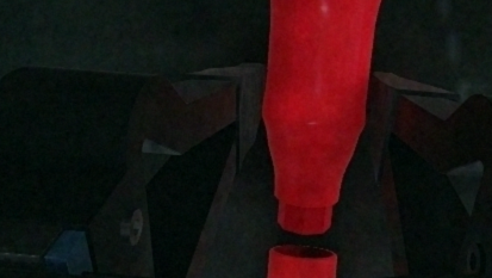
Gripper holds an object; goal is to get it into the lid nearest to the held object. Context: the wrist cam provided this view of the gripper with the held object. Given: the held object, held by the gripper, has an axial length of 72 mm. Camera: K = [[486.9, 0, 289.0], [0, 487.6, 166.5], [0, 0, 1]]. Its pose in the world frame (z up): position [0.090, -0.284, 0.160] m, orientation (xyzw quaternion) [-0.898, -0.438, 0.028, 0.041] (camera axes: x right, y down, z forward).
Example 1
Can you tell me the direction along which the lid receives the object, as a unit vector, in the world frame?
[0.73, -0.67, -0.12]
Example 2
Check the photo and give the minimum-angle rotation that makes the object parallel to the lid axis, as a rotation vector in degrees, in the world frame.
[-10, -11, 0]
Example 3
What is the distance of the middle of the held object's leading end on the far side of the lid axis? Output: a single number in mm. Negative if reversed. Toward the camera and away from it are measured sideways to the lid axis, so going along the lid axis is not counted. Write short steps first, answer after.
Leading end at (303,224), lid at (303,251)
Gap along the axis ≈ 8.3 mm
Pushed straight in, it lands at (301,251)
Its miss has a component of 0.1 px toward the camera
Scale that way ≈ 0.65 px/mm
Offset = 0.1 / 0.65 = 0.2 mm
=> -0.2
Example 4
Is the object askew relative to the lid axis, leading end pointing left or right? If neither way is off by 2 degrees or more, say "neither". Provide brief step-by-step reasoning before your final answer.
Leading end at (303,224)
50 mm back along its center line: (319,53)
If it were straight, that would be at (317,56)
The difference has a component of 2.0 px right
At about 3.53 px/mm, that's 2.0 / 3.53 = 0.6 mm
Its rear end leans asin(0.6 / 50) = 1° that way, so its leading end points left
=> neither
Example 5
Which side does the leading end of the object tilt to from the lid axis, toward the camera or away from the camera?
away
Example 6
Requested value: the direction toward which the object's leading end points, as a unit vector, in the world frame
[0.67, -0.63, -0.38]
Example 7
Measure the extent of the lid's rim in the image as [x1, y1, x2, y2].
[275, 245, 332, 258]
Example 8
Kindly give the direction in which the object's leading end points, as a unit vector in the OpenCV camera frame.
[-0.08, 0.95, 0.29]
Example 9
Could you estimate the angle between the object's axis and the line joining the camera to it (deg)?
67 degrees
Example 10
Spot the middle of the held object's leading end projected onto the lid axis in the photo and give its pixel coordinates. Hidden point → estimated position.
(305,224)
